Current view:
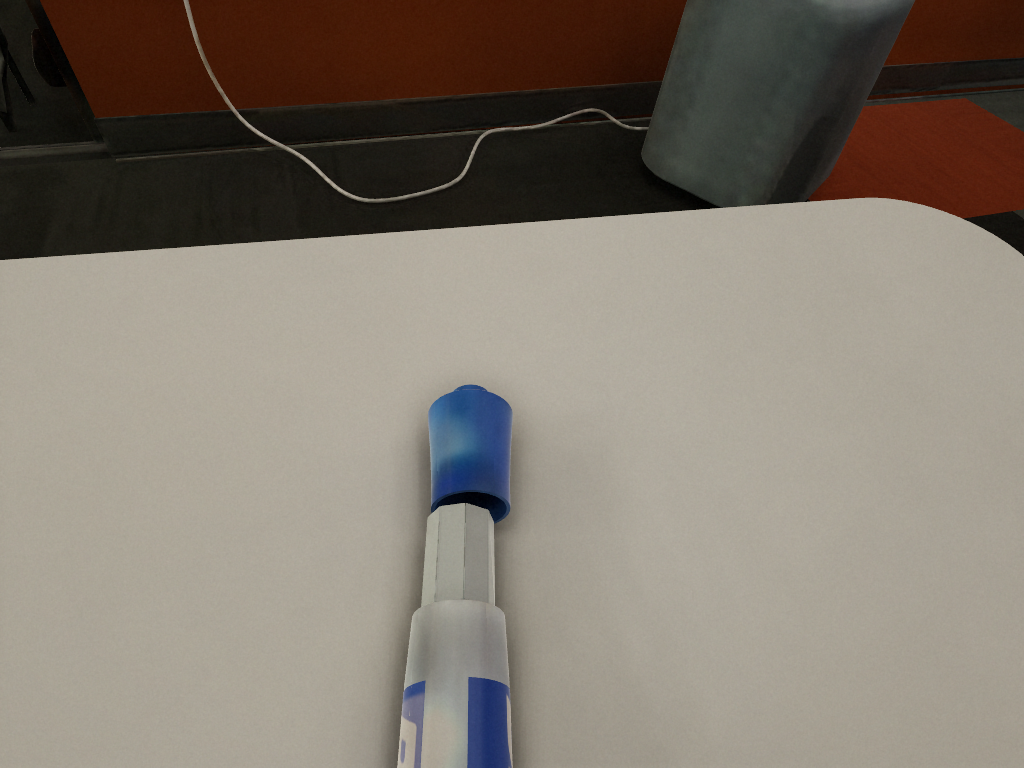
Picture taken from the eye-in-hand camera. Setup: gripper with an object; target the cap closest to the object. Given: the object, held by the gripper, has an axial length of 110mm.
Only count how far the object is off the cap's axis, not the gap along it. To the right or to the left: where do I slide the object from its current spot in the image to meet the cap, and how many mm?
To the right, 2 mm
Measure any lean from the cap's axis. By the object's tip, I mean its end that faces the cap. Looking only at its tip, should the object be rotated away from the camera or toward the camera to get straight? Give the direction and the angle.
Toward the camera, 2°
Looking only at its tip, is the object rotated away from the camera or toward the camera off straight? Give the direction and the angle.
Away from the camera, 2°
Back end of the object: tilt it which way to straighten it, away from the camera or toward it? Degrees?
Away from the camera, 2°
